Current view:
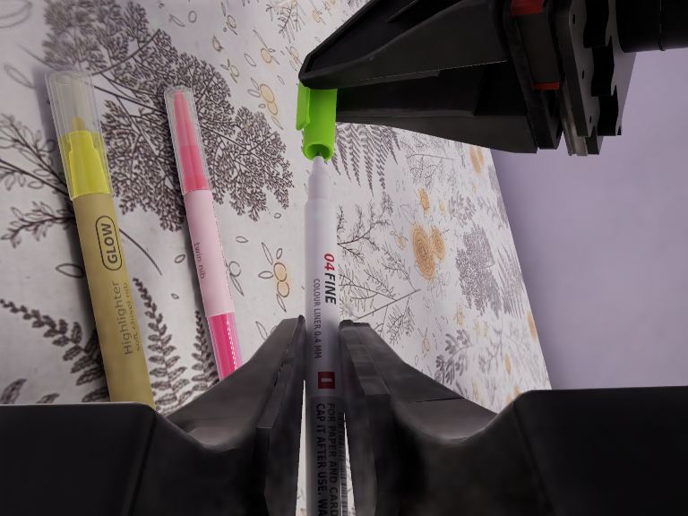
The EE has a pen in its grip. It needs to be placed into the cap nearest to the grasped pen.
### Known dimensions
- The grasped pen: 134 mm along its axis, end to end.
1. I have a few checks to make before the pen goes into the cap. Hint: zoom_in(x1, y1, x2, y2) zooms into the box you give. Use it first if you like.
zoom_in(260, 100, 380, 220)
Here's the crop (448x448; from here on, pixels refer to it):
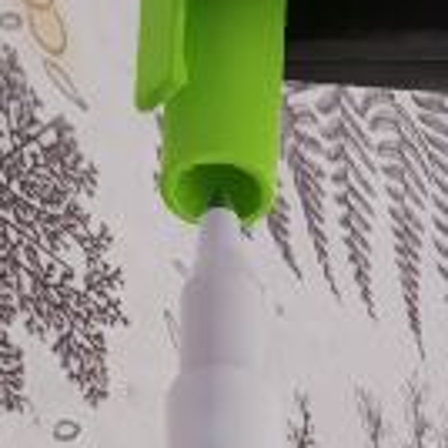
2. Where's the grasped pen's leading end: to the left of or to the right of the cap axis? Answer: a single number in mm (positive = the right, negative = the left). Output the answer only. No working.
0.1
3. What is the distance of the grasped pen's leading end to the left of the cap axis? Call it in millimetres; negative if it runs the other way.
-0.1
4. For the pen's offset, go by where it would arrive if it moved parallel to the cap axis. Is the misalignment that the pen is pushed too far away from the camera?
No
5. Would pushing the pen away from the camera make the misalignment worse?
No
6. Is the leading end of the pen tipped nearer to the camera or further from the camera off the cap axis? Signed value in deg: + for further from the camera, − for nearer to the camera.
1
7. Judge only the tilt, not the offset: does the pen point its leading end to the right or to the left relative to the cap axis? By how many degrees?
4 degrees left
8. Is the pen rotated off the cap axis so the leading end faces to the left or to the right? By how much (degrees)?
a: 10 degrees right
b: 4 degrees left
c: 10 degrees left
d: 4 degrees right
b
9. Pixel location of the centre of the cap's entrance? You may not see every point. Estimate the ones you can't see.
[217, 192]
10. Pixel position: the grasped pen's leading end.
[218, 189]
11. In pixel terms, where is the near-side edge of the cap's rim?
[219, 163]
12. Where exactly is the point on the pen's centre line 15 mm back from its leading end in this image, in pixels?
[221, 320]
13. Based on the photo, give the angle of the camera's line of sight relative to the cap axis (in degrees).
50
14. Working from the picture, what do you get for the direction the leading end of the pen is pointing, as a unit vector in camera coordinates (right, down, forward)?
[-0.04, -0.87, 0.49]
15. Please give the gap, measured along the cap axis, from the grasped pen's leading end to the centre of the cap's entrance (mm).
3.1
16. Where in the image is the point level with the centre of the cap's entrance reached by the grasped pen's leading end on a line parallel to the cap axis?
[220, 162]
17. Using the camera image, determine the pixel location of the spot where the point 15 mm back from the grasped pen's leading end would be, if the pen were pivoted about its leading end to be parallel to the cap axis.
[210, 320]
